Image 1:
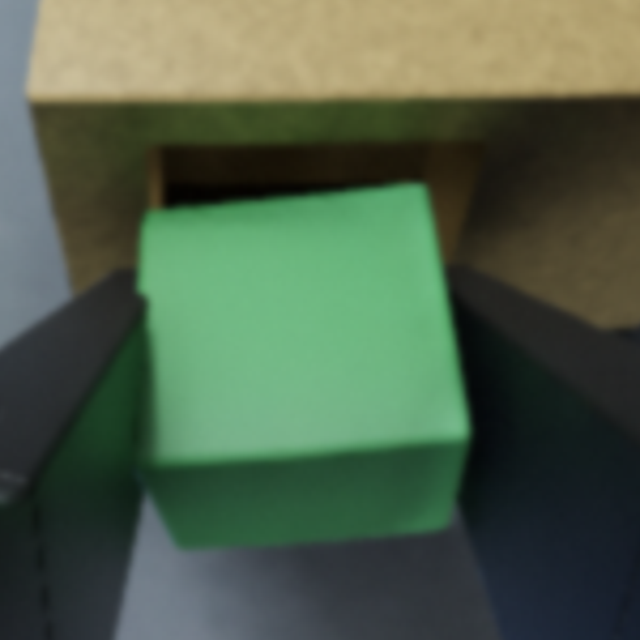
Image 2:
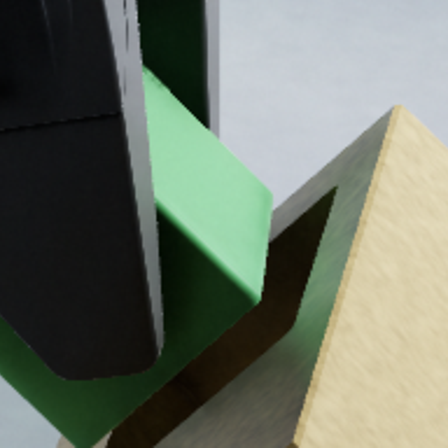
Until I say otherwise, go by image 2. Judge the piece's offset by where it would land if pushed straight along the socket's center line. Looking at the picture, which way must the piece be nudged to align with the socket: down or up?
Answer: Up
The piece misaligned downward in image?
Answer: Yes
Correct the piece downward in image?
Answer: No
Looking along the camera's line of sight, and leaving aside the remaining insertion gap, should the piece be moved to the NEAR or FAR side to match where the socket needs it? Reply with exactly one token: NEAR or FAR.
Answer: NEAR
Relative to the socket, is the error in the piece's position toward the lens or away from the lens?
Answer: Away from the lens
